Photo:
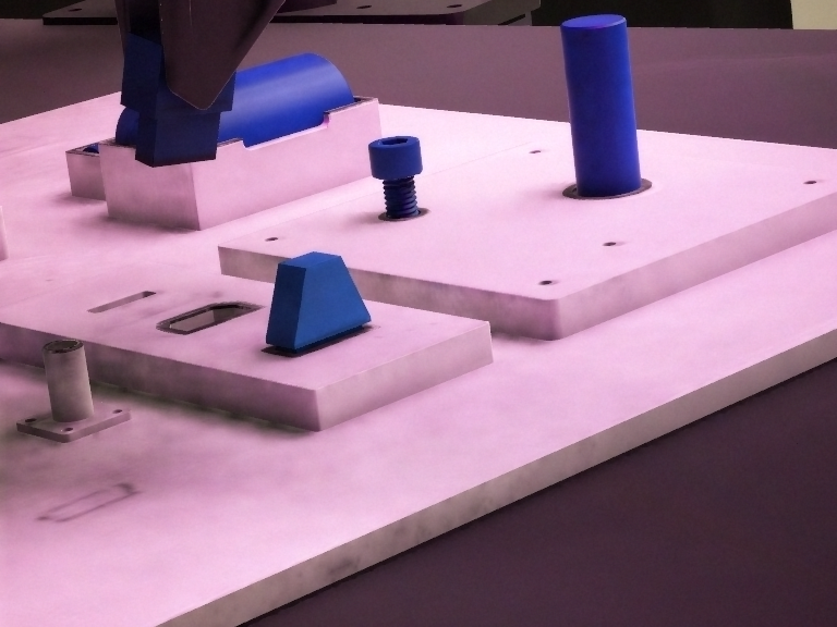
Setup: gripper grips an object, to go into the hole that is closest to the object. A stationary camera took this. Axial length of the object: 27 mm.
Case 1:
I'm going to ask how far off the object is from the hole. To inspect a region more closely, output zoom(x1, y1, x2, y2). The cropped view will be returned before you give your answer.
zoom(70, 0, 420, 350)
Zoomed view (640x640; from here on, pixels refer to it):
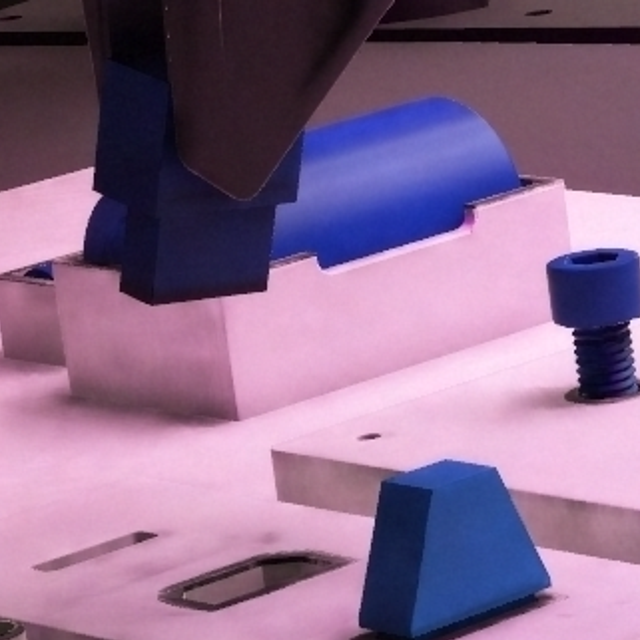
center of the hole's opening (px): (248, 578)
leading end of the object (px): (185, 287)
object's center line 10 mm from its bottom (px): (194, 204)
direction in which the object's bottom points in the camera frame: [-0.13, 0.94, 0.32]
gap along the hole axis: 3.5 cm
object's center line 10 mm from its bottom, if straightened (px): (173, 203)
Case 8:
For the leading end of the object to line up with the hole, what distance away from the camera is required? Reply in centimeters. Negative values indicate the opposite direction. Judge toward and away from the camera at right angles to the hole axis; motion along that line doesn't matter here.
-0.1
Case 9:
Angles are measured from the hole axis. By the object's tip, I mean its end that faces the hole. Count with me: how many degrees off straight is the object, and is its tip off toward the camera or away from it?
5 degrees, away from the camera.
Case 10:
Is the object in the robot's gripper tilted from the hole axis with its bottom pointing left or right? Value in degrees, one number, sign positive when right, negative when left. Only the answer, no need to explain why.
-13
